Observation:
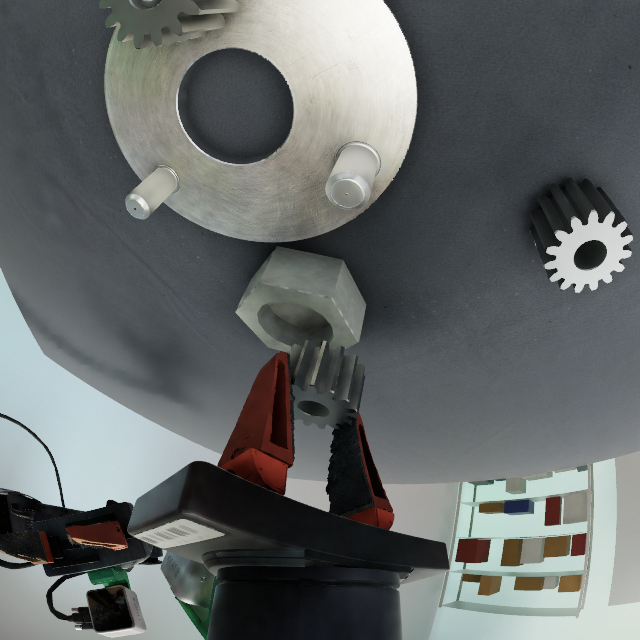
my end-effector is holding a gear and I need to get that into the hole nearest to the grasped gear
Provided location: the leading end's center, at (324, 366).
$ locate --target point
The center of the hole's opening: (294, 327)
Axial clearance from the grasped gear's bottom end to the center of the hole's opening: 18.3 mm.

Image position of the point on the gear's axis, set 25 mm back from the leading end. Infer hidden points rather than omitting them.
(313, 408)
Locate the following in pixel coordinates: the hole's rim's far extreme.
(290, 346)
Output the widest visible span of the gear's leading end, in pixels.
82 px
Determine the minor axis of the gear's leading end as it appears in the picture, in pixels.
47 px
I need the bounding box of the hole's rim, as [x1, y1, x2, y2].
[257, 301, 333, 349]
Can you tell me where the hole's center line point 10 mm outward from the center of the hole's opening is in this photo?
(289, 342)
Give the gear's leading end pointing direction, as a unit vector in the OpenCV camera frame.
[0.23, -0.70, 0.67]
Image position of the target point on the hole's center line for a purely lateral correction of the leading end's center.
(284, 355)
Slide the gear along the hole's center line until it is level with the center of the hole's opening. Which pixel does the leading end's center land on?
(332, 337)
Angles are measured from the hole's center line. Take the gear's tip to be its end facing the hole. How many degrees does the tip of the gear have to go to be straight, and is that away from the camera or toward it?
7°, toward the camera
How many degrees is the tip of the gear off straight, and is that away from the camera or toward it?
7°, away from the camera
